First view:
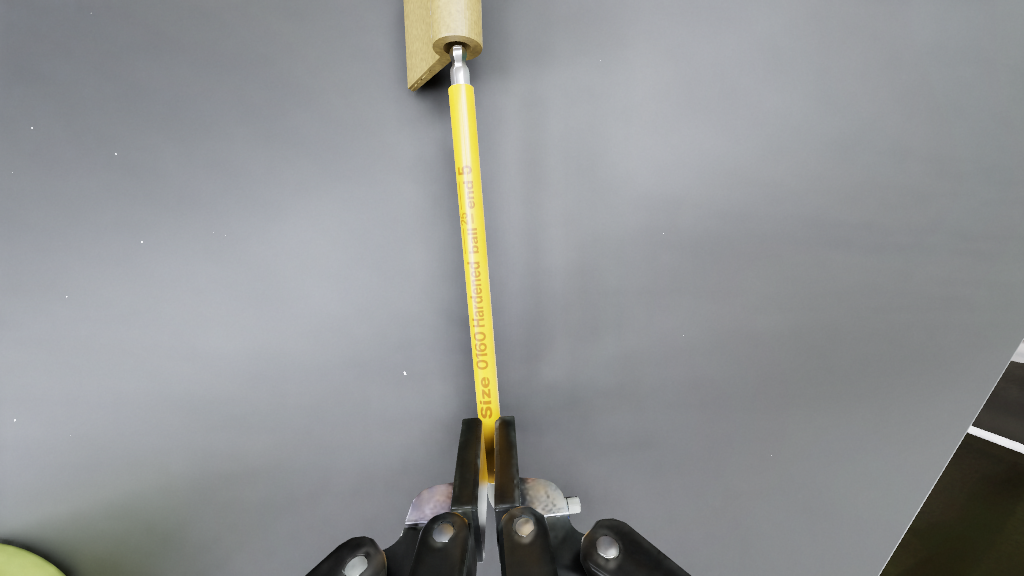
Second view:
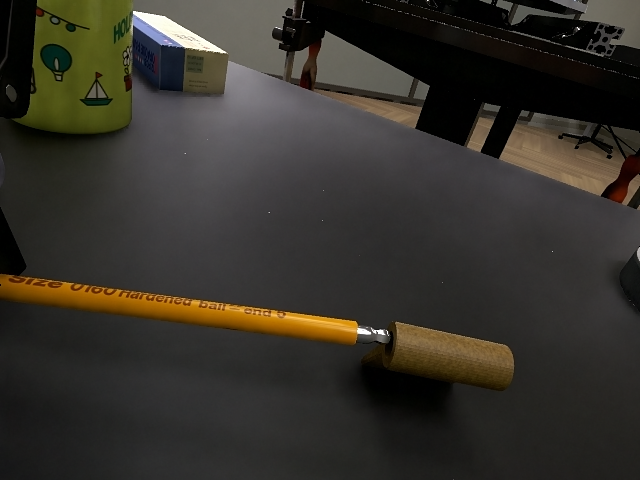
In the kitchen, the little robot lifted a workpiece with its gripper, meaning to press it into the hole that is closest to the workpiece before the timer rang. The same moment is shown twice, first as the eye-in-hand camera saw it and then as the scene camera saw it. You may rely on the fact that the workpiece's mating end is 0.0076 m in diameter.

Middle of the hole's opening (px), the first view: (457, 48)
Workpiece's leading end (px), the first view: (457, 47)
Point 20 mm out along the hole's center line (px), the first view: (459, 117)
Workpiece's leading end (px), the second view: (388, 337)
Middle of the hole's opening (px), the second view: (389, 344)
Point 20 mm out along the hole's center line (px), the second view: (330, 332)
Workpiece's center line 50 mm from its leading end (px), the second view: (234, 317)
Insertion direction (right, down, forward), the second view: [0.97, 0.22, 0.08]
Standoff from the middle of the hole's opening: 1 mm
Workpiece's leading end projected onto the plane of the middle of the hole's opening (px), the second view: (392, 338)
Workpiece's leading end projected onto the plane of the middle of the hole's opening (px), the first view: (457, 43)
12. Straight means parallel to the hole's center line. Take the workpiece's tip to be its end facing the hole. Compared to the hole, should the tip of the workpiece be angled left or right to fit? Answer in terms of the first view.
Right.
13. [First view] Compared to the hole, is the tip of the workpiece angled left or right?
Left.
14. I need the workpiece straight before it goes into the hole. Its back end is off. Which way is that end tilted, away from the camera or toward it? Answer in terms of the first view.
Away from the camera.
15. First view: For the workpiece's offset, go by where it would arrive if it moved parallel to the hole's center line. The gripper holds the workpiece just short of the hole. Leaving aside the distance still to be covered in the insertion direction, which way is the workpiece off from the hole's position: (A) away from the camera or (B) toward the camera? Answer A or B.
B
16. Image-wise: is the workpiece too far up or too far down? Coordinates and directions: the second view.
Too far up
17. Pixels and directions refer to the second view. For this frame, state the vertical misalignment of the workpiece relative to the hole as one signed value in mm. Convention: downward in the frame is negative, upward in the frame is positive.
+2 mm
